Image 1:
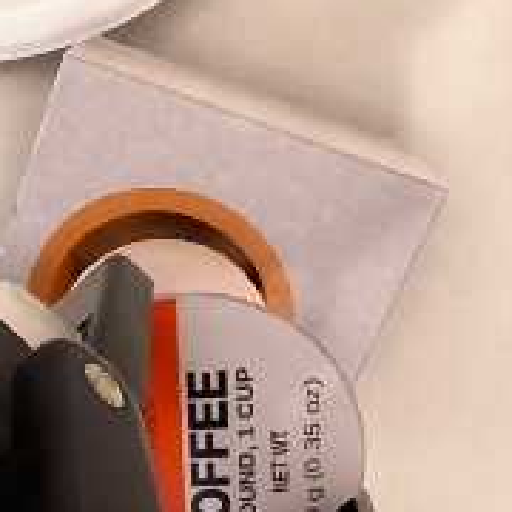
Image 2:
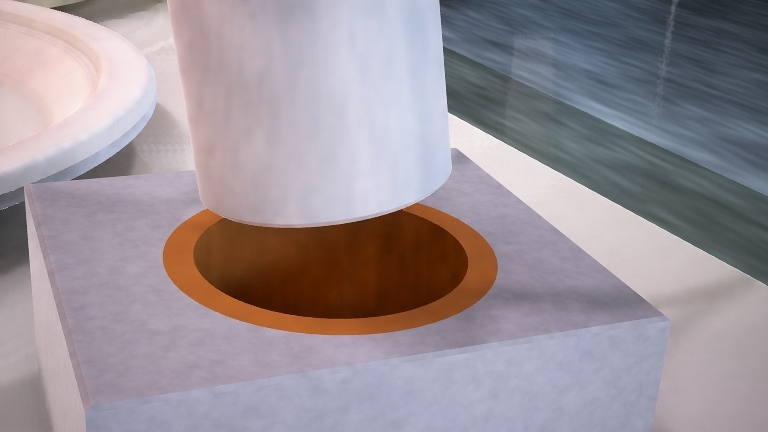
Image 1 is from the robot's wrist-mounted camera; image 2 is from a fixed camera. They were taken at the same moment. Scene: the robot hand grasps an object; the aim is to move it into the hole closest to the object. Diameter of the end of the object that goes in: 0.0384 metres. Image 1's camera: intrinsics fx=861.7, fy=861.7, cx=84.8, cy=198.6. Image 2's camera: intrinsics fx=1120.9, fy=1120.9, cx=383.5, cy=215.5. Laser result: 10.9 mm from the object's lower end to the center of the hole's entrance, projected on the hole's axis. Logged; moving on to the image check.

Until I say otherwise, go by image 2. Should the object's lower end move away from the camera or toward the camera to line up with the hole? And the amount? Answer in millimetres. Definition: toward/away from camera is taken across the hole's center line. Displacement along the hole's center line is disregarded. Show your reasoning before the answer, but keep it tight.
Image 2: leading end at (326, 183), hole at (331, 252)
Image 1: leading end at (162, 340), hole at (156, 317)
Let g be the gap along the axis, d the offset away from image 2's camera, and s the offset to the right in image 2
s ≈ -1.2 mm
In image 2 it looks 10.3 mm out along the axis: 0.9 g + 0.43 d = 10.3
In image 1 it looks 1.7 mm across the axis (right is positive): 0.86 d - 0.51 s = 1.7
Solving: g = 10.8 mm, d = 1.3 mm
=> toward, 1.3 mm
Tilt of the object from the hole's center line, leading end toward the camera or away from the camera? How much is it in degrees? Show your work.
If it were straight, the object would be seen about 68° from end-on
It's seen about 71° from end-on
Its back end leans 71 - 68 = 3° away from the camera, so its leading end points toward the camera
=> toward, 3°
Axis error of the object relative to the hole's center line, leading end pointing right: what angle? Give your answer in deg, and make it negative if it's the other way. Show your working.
Leading end at (326, 183)
20 mm back along its center line: (311, 54)
If it were straight, that would be at (331, 56)
The difference has a component of 20.8 px left
At about 6.89 px/mm, that's 20.8 / 6.89 = 3.0 mm
Its back end leans asin(3.0 / 20) = 9° that way, so its leading end points right
=> 9
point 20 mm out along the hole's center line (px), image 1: (148, 363)
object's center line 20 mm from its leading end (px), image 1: (171, 385)
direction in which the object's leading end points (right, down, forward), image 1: [0.02, -0.19, 0.98]
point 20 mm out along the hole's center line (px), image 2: (337, 130)
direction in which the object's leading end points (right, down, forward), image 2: [0.10, 0.93, 0.35]
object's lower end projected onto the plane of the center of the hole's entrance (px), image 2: (324, 248)
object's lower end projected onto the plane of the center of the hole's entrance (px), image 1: (165, 316)
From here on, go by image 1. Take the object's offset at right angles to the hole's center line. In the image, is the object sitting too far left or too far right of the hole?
Right
